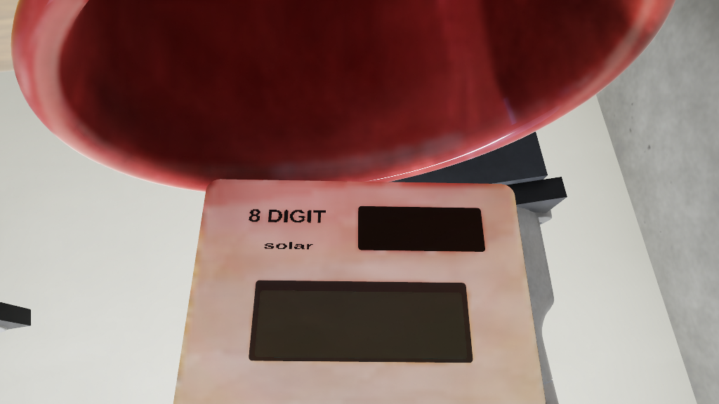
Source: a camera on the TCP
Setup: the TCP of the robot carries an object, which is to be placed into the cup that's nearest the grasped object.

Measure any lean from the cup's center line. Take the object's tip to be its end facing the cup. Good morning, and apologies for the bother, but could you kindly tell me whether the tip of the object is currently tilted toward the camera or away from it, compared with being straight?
Away

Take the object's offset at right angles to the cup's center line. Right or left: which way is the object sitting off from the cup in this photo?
left

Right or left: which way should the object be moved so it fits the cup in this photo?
right

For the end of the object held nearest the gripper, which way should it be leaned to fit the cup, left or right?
right

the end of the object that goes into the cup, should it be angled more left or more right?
left

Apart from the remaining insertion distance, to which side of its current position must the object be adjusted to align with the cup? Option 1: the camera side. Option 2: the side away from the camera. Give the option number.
1

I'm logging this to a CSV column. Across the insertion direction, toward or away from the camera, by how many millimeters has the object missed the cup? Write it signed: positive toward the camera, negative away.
-22
